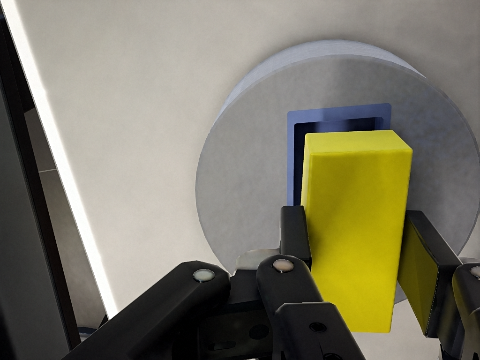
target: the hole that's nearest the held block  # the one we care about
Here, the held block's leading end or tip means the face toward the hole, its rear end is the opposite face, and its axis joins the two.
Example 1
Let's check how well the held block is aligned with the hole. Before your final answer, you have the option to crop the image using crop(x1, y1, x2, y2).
crop(220, 100, 480, 360)
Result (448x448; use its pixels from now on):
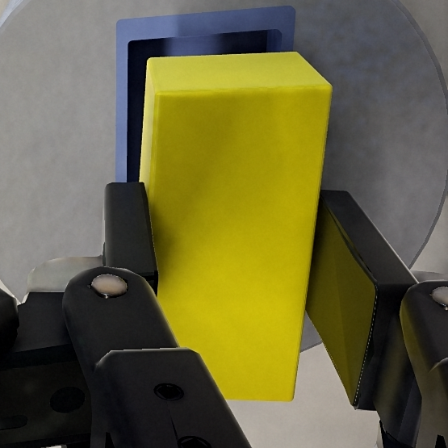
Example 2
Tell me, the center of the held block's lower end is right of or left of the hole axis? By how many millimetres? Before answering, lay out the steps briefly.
Leading end at [209, 194], hole at [199, 170]
Gap along the axis ≈ 12.7 mm
Pushed straight in, it lands at [204, 169]
Its miss has a component of 5.1 px right
Scale that way ≈ 4.65 px/mm
Offset = 5.1 / 4.65 = 1.1 mm
Answer: 1.1 mm right
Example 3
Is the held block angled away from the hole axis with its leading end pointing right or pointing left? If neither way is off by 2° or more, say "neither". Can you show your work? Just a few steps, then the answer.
Leading end at [209, 194]
20 mm back along its center line: [223, 234]
If it were straight, that would be at [219, 240]
The difference has a component of 5.1 px right
At about 5.51 px/mm, that's 5.1 / 5.51 = 0.9 mm
Its rear end leans asin(0.9 / 20) = 3° that way, so its leading end points left
Answer: left
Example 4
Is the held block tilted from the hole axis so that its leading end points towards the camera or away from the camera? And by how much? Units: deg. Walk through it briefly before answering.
Leading end at [209, 194]
20 mm back along its center line: [223, 234]
If it were straight, that would be at [219, 240]
The difference has a component of 5.3 px towards the camera
At about 4.81 px/mm, that's 5.3 / 4.81 = 1.1 mm
Its rear end leans asin(1.1 / 20) = 3° that way, so its leading end points away from the camera
Answer: 3° away
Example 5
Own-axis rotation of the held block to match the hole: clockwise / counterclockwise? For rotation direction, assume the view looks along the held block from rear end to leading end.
counterclockwise
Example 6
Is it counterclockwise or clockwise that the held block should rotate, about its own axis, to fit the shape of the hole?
counterclockwise
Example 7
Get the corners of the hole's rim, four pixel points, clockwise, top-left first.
[127, 32], [282, 31], [263, 296], [125, 294]
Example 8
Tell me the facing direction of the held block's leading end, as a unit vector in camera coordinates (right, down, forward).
[0.05, -0.31, 0.95]
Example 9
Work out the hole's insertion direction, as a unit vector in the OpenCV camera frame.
[0.08, -0.37, 0.93]
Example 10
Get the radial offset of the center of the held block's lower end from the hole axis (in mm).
1.1
